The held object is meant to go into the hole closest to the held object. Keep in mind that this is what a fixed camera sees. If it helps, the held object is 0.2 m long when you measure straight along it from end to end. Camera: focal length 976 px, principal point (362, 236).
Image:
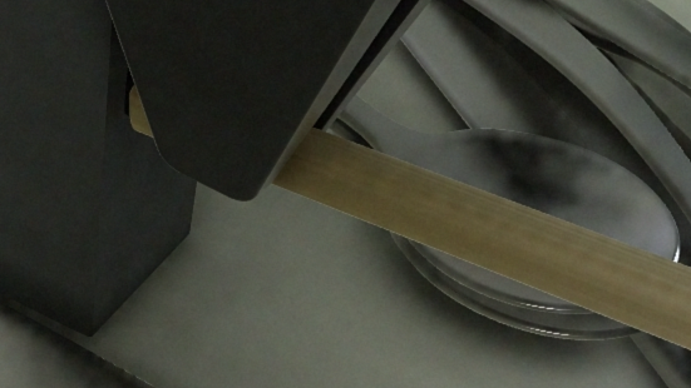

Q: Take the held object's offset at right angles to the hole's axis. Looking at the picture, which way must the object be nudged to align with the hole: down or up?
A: Up
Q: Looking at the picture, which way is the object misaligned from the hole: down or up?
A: Down
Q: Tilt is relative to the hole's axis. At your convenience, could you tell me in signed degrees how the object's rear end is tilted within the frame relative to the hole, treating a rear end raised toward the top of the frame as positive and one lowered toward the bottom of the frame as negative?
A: +3°
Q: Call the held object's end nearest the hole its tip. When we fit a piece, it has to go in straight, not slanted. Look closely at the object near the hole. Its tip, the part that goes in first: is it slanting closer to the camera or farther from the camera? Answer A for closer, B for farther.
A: B
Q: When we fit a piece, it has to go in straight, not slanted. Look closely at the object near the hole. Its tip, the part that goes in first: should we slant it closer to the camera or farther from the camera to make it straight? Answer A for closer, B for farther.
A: A
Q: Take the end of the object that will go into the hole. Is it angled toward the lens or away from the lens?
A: Away from the lens
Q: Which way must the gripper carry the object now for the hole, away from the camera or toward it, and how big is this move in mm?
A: Away from the camera, 3.2 mm.
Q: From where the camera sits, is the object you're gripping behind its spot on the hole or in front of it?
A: In front
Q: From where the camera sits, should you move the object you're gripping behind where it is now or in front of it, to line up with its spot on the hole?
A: Behind
